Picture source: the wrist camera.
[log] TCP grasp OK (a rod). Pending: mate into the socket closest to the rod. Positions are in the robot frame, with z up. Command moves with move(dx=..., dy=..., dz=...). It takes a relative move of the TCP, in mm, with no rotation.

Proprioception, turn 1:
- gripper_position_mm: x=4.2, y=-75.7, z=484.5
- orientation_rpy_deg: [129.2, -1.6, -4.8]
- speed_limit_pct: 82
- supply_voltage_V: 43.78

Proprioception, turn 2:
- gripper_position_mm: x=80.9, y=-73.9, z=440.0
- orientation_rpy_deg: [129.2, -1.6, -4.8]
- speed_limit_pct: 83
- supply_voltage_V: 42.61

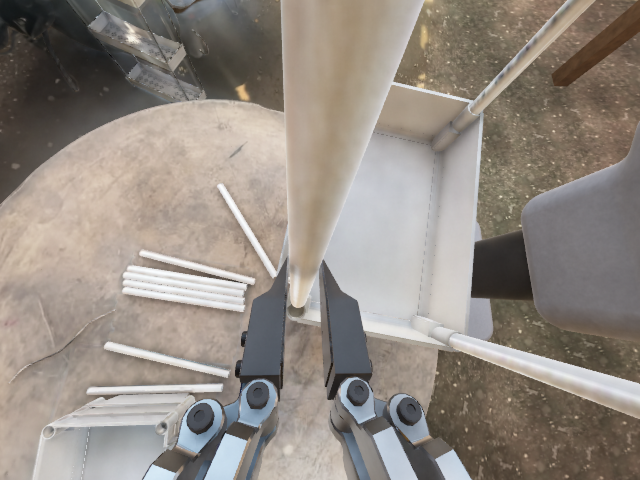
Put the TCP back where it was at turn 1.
move(dx=-76.7, dy=-1.8, dz=44.5)
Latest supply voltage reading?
42.61 V
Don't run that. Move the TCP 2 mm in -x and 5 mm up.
move(dx=-2.0, dy=0.0, dz=5.0)
